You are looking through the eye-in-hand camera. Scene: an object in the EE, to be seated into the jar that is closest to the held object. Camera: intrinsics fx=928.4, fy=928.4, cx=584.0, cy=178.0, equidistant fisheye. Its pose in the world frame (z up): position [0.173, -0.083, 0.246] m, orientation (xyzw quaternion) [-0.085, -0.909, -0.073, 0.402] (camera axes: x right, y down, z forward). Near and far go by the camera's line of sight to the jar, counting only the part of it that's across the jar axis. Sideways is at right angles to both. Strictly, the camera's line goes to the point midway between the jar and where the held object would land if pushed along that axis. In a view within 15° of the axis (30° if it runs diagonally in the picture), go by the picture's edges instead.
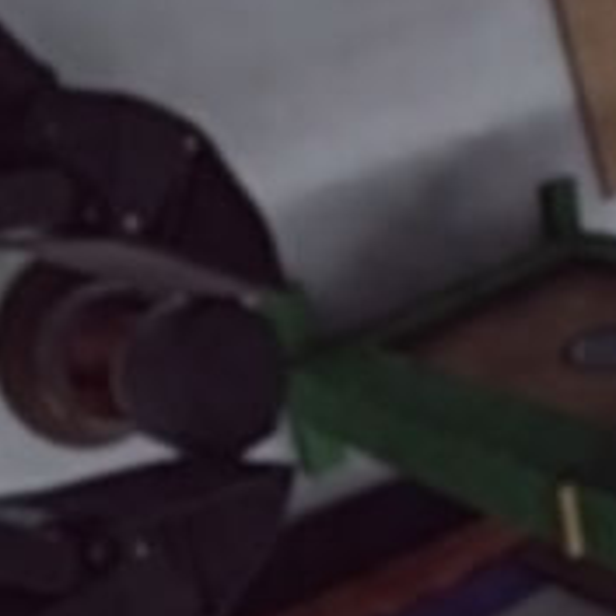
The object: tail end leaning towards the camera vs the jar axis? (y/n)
no
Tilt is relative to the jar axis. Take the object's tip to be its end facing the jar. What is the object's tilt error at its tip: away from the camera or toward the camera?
The tip is off by 8° toward the camera.
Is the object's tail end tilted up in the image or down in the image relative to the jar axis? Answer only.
up
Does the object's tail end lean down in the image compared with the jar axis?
no
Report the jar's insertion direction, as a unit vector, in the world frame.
[0.00, 0.00, -1.00]
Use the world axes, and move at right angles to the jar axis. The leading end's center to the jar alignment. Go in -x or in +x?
+x
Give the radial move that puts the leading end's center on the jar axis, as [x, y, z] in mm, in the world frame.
[2.3, -0.4, 0.0]
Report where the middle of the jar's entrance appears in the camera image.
(118, 366)
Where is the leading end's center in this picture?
(145, 376)
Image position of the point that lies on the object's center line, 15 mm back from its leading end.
(190, 377)
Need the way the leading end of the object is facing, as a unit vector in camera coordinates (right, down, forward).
[-0.91, 0.13, 0.40]
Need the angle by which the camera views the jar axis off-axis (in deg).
24
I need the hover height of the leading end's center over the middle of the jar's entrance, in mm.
10
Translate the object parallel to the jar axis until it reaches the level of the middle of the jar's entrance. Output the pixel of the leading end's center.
(128, 365)
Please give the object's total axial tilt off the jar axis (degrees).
21
